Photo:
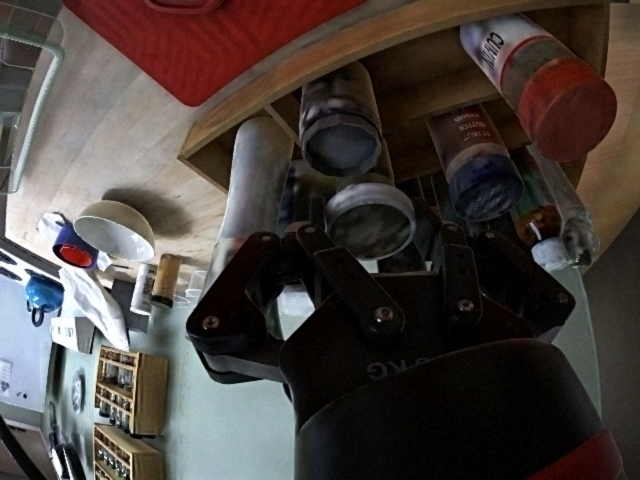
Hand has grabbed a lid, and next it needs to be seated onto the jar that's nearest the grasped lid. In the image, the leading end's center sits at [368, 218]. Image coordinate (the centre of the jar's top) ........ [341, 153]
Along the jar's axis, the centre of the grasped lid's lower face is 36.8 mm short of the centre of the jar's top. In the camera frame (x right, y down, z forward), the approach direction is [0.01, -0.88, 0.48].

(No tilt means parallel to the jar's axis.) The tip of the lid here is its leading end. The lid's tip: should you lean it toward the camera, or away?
toward

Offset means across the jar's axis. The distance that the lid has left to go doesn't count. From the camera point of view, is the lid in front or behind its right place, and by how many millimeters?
Behind, 19 mm

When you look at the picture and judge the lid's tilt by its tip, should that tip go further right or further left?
The tip should go further right.

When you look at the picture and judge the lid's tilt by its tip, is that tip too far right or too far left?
The tip is too far left.

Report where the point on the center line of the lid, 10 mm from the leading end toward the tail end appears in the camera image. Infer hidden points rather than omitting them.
[370, 231]

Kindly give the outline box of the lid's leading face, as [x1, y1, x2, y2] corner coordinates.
[322, 181, 413, 247]

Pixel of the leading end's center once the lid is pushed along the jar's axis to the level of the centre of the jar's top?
[363, 171]
